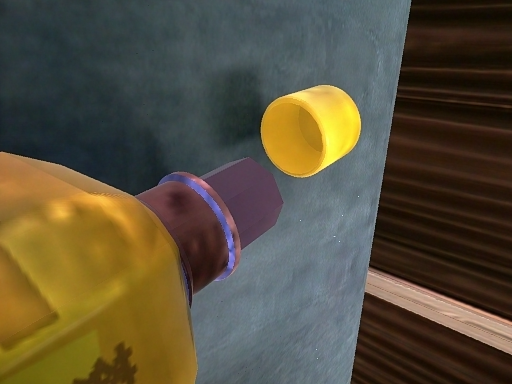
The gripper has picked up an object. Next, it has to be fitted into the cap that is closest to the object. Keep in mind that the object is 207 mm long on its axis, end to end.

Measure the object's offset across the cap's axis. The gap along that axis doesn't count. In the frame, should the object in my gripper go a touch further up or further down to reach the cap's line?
up
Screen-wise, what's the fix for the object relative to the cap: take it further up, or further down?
Take it further up on the screen.
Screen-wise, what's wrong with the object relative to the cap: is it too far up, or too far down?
It's too far down on the screen.
